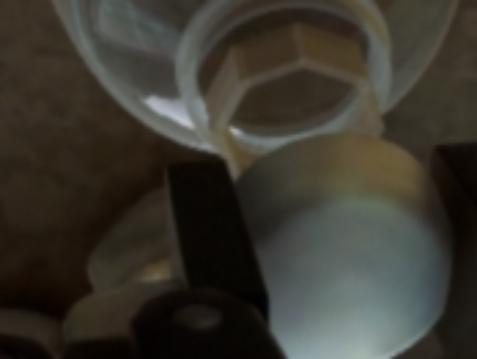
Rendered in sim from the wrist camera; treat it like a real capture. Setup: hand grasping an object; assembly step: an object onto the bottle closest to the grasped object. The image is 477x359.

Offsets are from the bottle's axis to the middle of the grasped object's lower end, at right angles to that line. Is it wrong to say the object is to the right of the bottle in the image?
No

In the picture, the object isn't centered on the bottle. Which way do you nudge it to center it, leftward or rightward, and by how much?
Leftward, 1 mm

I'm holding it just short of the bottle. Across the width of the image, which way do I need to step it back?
To the left.

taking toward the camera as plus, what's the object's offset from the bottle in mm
-2 mm

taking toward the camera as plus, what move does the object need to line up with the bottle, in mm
+2 mm

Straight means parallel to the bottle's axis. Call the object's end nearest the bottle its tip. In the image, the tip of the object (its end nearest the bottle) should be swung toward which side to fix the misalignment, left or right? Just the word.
right

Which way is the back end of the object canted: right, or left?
It's canted right.

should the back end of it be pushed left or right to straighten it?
left

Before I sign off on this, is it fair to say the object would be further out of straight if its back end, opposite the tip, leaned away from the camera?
No

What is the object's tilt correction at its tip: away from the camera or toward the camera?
The tip needs 7° toward the camera.

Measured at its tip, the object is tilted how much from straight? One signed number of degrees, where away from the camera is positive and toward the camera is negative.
+7°
